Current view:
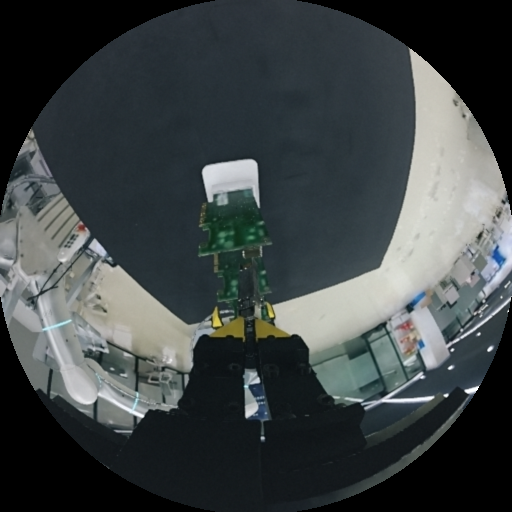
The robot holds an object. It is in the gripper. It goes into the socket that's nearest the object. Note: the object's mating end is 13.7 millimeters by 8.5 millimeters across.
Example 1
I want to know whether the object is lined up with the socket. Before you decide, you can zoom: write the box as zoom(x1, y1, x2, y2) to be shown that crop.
zoom(190, 220, 290, 320)
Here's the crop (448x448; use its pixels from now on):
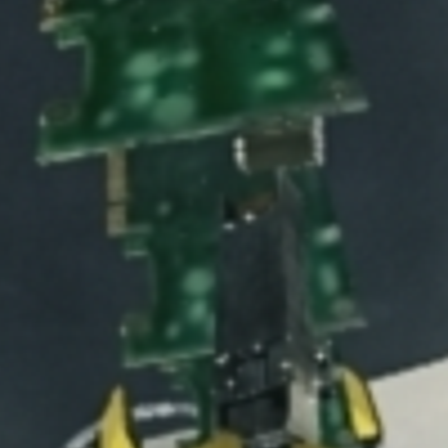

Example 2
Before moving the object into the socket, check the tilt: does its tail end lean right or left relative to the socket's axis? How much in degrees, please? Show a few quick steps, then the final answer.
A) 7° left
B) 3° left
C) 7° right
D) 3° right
Leading end at (260, 192)
50 mm back along its center line: (264, 419)
If it were straight, that would be at (307, 428)
The difference has a component of 38.4 px left
At about 6.69 px/mm, that's 38.4 / 6.69 = 5.7 mm
Its tail end leans asin(5.7 / 50) = 7° that way, so its leading end points right
Final answer: A

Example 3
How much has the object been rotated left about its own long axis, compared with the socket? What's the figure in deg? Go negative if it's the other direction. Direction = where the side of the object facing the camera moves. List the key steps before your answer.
Across its leading end, its midline runs from (229, 205) to (292, 178)
Matched to the socket, that would run from (224, 195) to (296, 189)
So it's rolled about 24° left
Final answer: 24

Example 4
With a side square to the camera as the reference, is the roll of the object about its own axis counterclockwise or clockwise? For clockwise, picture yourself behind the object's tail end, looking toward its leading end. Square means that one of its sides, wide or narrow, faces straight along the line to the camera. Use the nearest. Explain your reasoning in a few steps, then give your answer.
Across its leading end, its midline runs from (229, 205) to (292, 178)
Square to the camera, that would run from (224, 192) to (296, 191)
So it's rolled about 29° counterclockwise
Final answer: counterclockwise

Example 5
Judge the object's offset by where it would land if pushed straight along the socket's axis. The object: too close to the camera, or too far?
Too far

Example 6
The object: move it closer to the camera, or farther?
Closer

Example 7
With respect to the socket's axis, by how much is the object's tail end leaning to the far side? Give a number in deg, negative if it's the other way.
-5

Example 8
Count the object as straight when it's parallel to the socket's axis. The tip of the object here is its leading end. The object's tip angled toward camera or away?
away
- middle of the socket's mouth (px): (279, 150)
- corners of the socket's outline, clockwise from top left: (239, 137), (314, 125), (316, 162), (245, 174)
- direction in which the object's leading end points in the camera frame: [-0.04, -0.64, 0.77]
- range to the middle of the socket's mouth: 15.2 cm
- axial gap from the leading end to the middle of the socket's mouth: 4.8 mm
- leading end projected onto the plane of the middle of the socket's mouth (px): (257, 174)
